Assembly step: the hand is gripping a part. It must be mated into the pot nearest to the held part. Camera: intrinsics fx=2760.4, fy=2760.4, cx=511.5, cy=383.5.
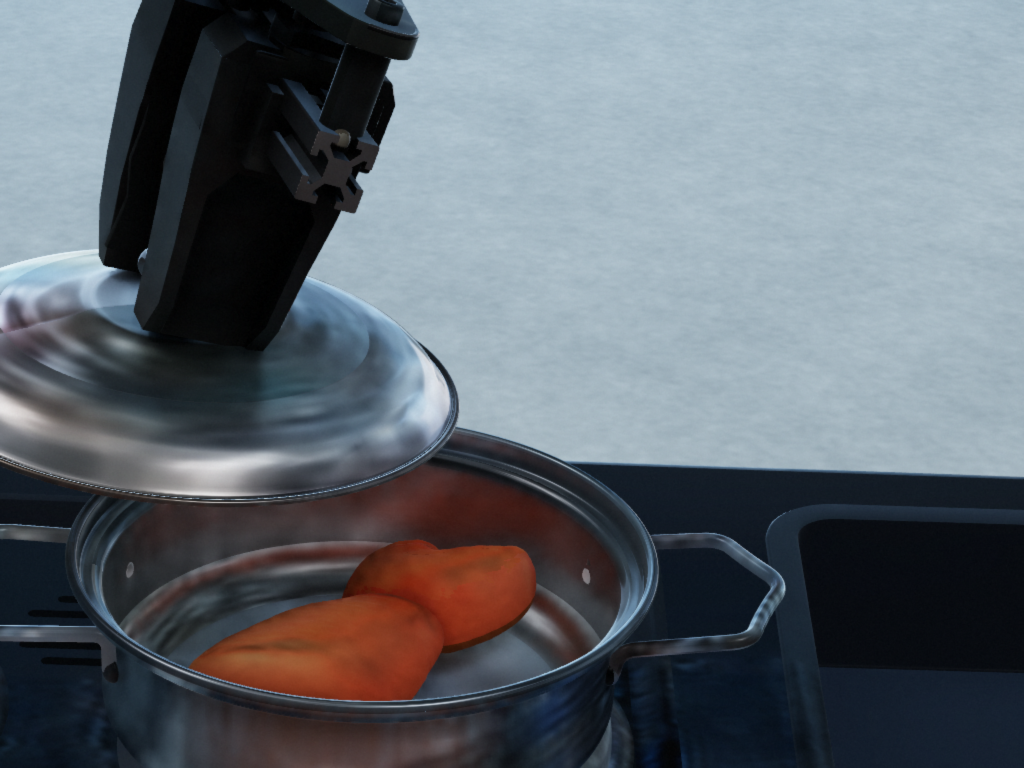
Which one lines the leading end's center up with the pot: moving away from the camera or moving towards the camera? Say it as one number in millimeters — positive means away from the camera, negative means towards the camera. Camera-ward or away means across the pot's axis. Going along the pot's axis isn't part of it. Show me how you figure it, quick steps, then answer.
Leading end at (179, 384), pot at (364, 550)
Gap along the axis ≈ 26.5 mm
Pushed straight in, it lands at (180, 522)
Its miss has a component of 27.7 px away from the camera
Scale that way ≈ 2.86 px/mm
Offset = 27.7 / 2.86 = 9.7 mm
Answer: -9.7
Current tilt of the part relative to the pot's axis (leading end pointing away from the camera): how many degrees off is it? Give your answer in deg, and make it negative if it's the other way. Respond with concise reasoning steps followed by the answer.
If it were straight, the part would be seen about 64° from end-on
It's seen about 65° from end-on
Its tail end leans 65 - 64 = 1° away from the camera, so its leading end points towards the camera
Answer: -1
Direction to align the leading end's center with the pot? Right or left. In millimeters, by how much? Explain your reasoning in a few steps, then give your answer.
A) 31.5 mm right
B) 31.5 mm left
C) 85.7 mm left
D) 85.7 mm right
Leading end at (179, 384), pot at (364, 550)
Gap along the axis ≈ 26.5 mm
Pushed straight in, it lands at (180, 522)
Its miss has a component of 183.7 px left
Scale that way ≈ 5.84 px/mm
Offset = 183.7 / 5.84 = 31.5 mm
Answer: A
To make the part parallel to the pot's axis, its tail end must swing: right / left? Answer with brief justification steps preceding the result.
Leading end at (179, 384)
10 mm back along its center line: (184, 330)
If it were straight, that would be at (178, 331)
The difference has a component of 5.7 px right
At about 6.03 px/mm, that's 5.7 / 6.03 = 0.9 mm
Its tail end leans asin(0.9 / 10) = 5° that way, so its leading end points left
Answer: Left
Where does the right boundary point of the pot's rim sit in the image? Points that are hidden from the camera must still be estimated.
(647, 550)
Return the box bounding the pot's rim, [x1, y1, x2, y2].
[77, 422, 644, 704]
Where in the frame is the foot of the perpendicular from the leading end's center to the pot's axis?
(367, 411)
